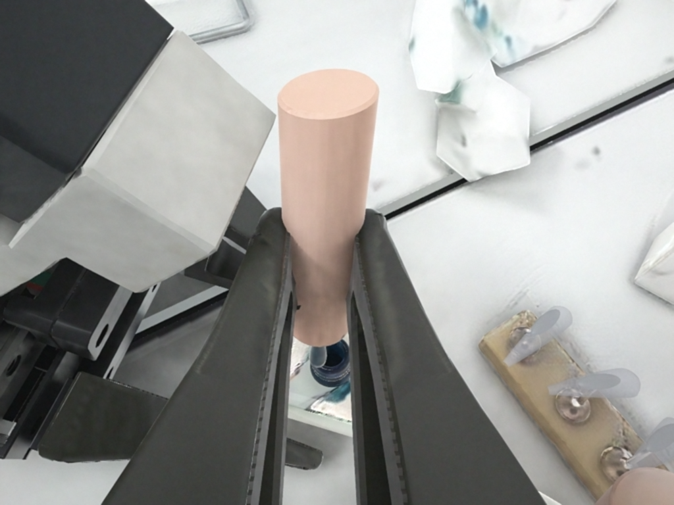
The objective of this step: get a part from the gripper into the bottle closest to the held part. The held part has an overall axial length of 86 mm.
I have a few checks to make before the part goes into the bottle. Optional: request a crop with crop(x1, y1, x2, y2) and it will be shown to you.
crop(250, 320, 350, 420)
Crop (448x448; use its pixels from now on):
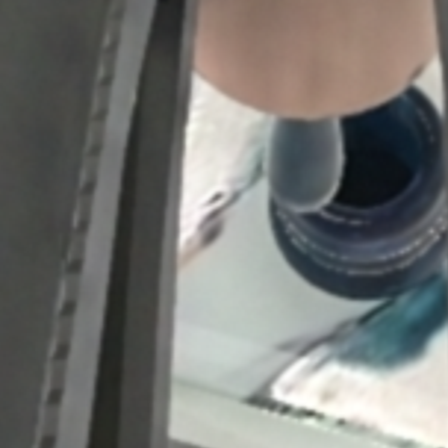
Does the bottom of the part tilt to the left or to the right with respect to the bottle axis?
left
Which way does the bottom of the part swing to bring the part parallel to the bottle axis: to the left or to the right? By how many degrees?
right, 4°
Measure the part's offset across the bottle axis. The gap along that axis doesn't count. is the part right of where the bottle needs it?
no
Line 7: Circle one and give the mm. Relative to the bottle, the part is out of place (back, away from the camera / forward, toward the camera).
Forward, toward the camera, 3 mm
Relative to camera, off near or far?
Near
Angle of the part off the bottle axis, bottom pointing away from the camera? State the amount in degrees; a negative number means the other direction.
-7
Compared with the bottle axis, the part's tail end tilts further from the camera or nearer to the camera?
further
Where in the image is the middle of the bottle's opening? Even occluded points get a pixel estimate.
(362, 147)
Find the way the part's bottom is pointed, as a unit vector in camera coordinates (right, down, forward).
[-0.05, 0.61, 0.79]
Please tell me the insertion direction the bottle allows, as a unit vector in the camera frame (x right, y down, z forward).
[0.01, 0.49, 0.87]
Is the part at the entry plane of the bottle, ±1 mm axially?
no
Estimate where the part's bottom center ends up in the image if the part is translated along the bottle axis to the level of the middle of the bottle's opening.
(305, 207)
